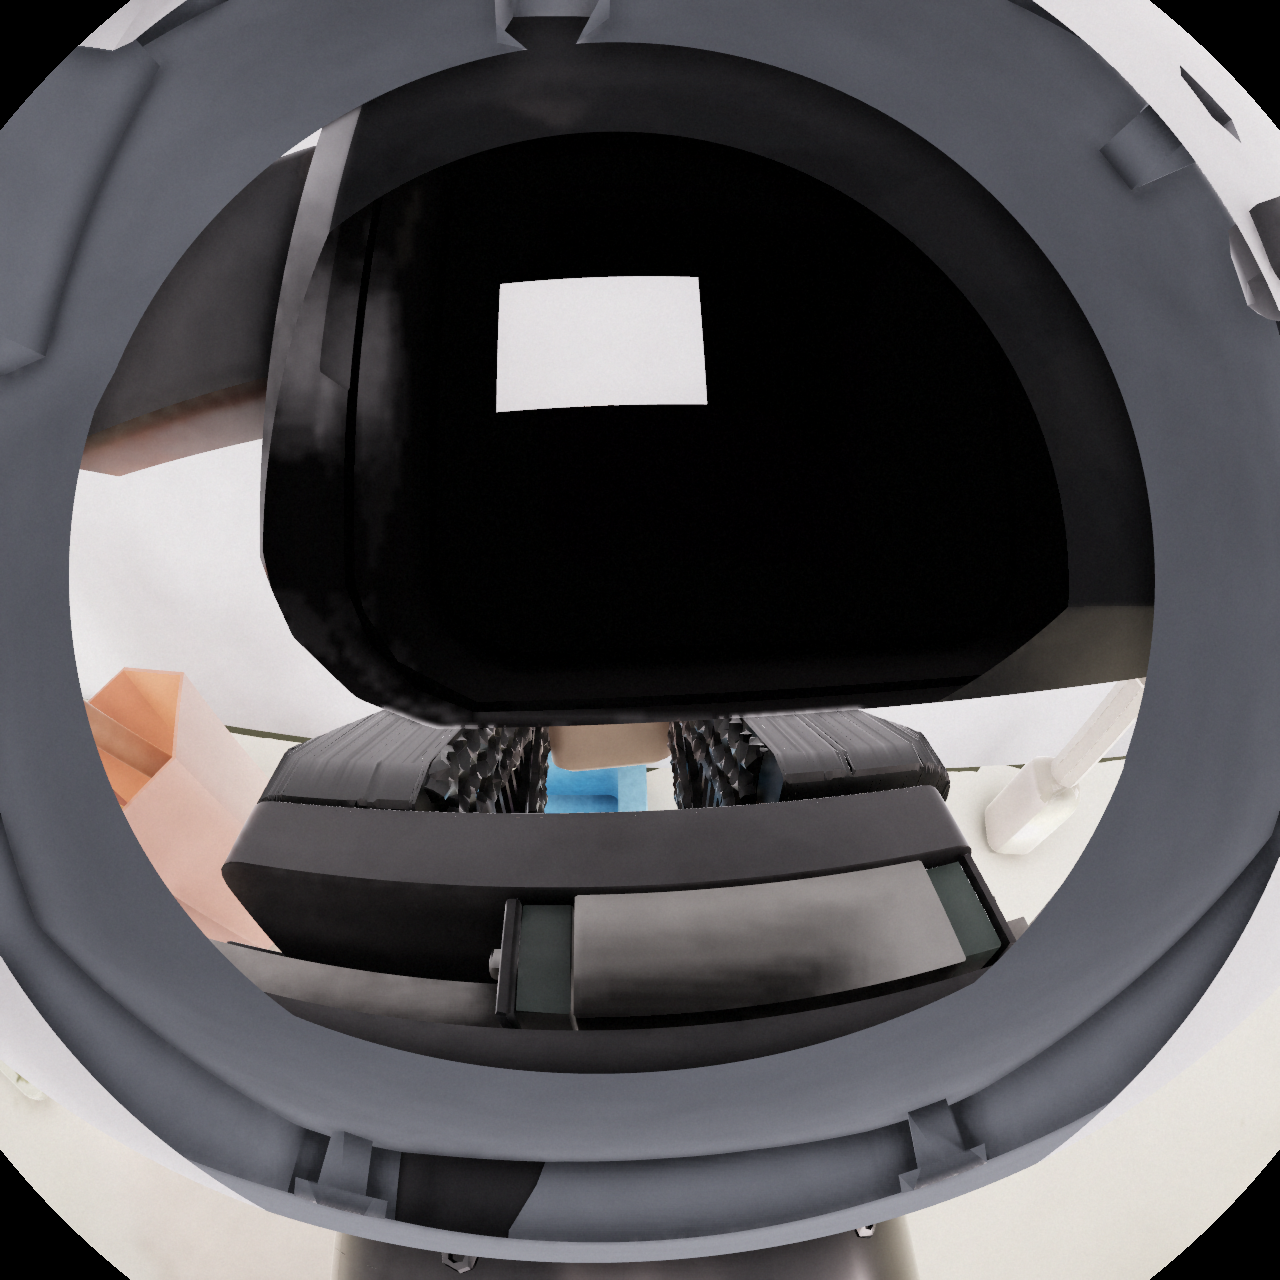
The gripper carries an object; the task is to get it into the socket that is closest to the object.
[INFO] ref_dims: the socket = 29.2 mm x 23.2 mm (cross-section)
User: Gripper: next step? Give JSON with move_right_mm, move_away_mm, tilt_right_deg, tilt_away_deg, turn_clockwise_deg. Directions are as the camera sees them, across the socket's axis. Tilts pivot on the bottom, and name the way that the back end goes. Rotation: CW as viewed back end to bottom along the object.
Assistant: {"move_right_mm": -13.2, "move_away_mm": 3.5, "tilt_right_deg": -1, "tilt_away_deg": -12, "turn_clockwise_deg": 7}
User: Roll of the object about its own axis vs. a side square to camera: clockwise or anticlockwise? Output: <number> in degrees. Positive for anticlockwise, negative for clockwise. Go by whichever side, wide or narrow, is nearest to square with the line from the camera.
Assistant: 3.3
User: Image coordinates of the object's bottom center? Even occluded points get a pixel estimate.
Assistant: (610, 739)
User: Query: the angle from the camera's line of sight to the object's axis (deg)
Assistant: 46.3
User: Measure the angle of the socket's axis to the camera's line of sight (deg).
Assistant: 29.5
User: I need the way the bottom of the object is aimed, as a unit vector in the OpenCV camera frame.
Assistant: [0.01, 0.83, 0.55]
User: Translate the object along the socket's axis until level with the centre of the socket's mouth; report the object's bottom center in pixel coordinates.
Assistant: (614, 800)
